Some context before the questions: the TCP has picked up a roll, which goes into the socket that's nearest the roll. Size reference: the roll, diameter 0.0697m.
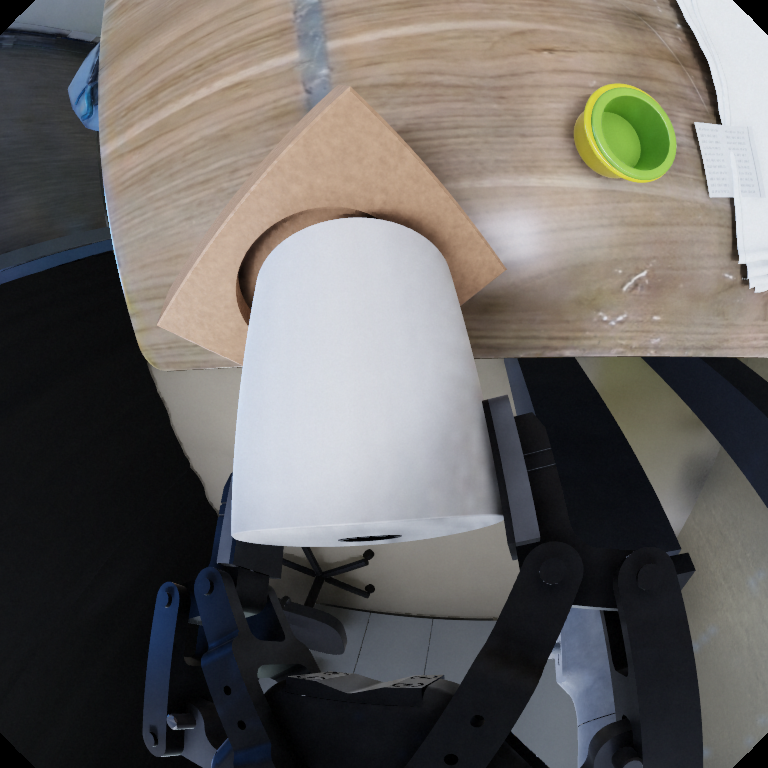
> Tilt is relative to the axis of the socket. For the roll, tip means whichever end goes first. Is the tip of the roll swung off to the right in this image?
Yes.

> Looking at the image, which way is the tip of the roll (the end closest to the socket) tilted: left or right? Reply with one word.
right

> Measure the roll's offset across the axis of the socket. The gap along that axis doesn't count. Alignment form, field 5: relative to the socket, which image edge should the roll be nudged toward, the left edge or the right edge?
Left edge

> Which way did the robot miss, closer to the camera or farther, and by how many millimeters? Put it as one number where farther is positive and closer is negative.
-3 mm

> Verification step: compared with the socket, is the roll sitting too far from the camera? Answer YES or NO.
NO

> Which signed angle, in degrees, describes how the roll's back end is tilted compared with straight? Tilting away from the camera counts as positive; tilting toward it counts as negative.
+10°

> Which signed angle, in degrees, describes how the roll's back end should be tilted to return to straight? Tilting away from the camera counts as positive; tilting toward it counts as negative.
-10°

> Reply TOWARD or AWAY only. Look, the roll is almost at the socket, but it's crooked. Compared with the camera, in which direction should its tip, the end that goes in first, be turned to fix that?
AWAY
